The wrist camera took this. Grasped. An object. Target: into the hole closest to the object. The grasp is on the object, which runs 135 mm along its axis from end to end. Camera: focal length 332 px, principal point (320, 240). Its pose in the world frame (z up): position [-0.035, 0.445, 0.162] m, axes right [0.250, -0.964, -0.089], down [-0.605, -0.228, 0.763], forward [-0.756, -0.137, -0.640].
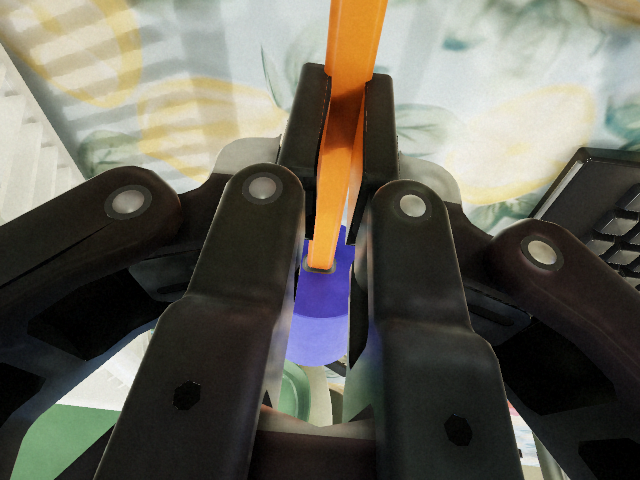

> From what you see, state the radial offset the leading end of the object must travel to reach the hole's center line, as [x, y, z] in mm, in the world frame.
[0.0, 0.0, -1.5]
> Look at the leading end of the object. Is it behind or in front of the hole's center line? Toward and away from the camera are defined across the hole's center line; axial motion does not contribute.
In front
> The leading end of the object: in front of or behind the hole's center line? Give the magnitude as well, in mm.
In front, 2 mm
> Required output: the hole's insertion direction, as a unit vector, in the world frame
[-0.98, -0.18, 0.00]
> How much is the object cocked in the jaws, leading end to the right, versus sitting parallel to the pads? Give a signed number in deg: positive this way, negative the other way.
0
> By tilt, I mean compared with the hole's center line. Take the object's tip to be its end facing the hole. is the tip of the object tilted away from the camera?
yes
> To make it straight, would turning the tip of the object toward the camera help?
Yes
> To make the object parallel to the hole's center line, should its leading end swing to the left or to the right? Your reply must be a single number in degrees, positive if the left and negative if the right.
-1
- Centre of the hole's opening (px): (319, 263)
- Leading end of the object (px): (319, 263)
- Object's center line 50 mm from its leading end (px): (331, 183)
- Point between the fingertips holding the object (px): (343, 104)
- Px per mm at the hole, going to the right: 2.2
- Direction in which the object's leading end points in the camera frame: [-0.08, 0.57, 0.82]
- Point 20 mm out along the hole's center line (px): (323, 234)
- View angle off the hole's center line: 36°
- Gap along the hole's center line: 2 mm
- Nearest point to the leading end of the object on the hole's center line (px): (319, 261)
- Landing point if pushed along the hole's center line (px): (319, 266)
